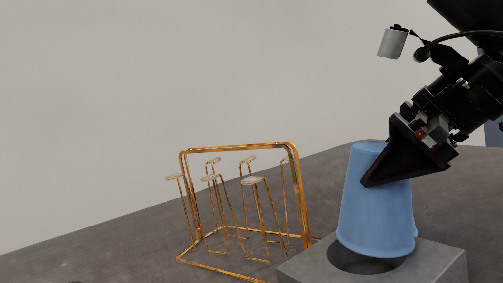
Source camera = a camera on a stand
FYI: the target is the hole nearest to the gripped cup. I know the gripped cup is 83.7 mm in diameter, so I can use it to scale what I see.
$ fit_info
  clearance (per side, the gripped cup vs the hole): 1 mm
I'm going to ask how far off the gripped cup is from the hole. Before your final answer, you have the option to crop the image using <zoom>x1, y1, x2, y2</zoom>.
<zoom>260, 53, 490, 283</zoom>
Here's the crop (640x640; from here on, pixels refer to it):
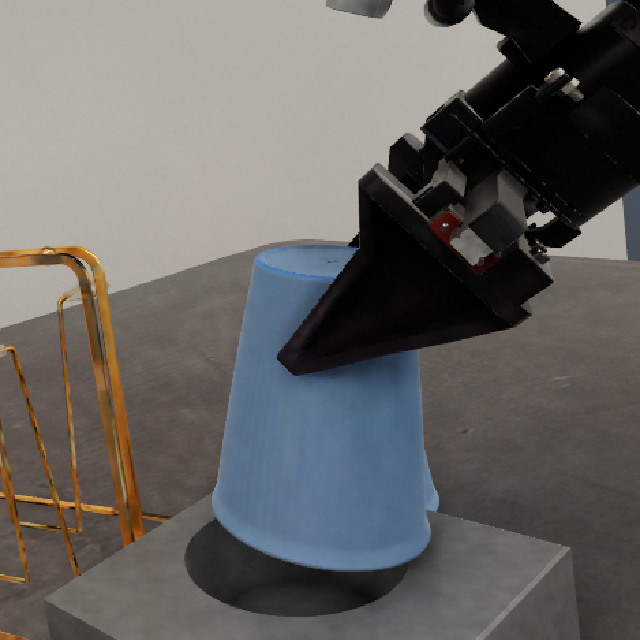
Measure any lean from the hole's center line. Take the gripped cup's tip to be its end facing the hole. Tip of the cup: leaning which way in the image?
Left
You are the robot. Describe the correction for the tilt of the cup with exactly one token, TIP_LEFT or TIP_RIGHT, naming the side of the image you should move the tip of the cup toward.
TIP_RIGHT
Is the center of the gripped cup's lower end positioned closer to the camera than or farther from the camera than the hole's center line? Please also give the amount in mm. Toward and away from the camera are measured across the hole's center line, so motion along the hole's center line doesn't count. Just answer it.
12.2 mm farther
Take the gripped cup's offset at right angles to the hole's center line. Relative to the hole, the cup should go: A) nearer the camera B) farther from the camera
A
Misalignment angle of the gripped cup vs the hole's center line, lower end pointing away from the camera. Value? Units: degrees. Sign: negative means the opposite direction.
1
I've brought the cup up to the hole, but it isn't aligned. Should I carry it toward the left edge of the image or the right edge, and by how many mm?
The left edge, 11.7 mm
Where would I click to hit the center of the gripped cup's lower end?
(316, 513)
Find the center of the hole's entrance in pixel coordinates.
(291, 552)
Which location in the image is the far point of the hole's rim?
(285, 501)
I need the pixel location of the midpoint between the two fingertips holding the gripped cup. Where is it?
(296, 338)
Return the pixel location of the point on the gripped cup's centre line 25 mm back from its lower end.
(319, 457)
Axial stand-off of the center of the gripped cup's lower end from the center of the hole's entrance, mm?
10.0 mm
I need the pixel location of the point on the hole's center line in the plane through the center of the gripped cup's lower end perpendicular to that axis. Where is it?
(288, 529)
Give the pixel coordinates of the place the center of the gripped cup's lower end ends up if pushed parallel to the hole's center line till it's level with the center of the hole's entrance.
(319, 535)
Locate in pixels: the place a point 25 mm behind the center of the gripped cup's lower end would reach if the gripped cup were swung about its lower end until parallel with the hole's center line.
(307, 456)
